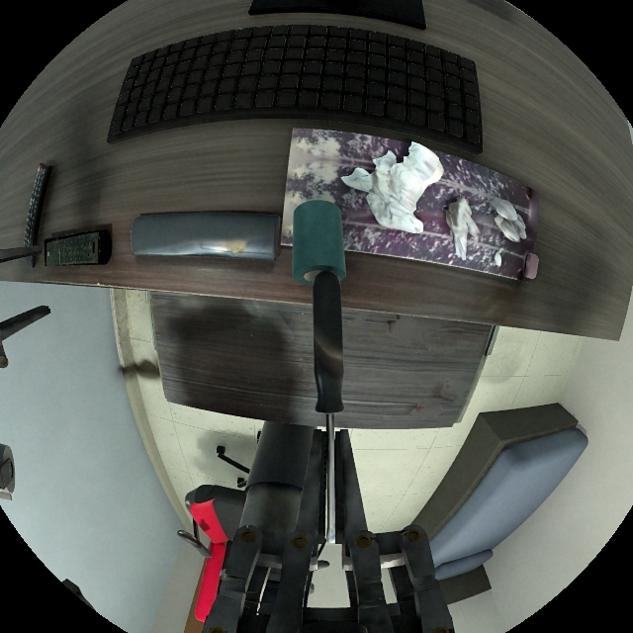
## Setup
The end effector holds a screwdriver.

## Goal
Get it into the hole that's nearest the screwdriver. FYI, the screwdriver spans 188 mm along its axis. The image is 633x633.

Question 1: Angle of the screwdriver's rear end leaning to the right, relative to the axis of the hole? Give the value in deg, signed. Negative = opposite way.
0

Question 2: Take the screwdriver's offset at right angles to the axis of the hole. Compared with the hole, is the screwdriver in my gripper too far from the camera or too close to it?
It's too close to the camera.

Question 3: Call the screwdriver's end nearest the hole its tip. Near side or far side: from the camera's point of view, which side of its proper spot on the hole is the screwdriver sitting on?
Near side

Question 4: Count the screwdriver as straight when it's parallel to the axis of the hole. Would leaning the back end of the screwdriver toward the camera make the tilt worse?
No

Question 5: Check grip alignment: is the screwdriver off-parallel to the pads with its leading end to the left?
yes

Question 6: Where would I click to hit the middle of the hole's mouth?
(319, 276)

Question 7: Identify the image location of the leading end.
(326, 271)

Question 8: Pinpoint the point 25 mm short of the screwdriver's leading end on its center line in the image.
(327, 308)

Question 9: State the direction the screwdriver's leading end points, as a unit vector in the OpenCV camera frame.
[-0.02, -0.98, 0.20]

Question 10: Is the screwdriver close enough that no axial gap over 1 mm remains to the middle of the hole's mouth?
yes

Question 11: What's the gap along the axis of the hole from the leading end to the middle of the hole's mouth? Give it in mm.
0 mm

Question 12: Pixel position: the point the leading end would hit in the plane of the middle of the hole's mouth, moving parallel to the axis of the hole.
(326, 271)

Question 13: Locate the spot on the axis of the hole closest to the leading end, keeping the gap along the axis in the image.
(319, 276)
